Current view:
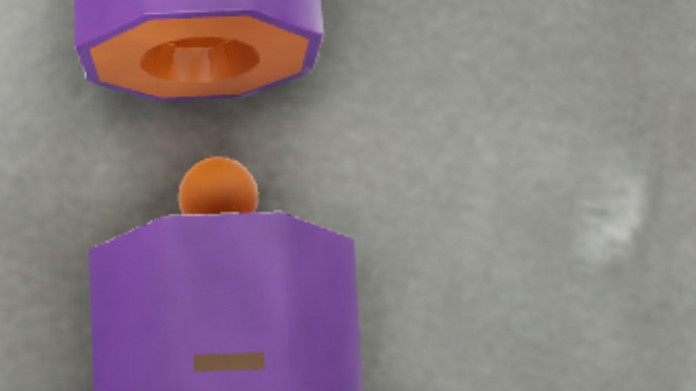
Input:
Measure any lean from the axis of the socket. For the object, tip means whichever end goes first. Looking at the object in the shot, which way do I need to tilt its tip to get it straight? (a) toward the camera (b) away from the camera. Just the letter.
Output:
a

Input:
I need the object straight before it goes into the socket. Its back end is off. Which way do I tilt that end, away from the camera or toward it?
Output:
Away from the camera.

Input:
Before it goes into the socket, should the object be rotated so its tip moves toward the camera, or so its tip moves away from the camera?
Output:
It should be rotated so its tip moves toward the camera.

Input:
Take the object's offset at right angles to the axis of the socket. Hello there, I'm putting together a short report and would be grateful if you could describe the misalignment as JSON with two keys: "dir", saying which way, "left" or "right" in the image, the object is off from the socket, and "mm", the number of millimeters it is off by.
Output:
{"dir": "right", "mm": 1.6}

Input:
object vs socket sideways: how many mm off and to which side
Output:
1.6 mm, right
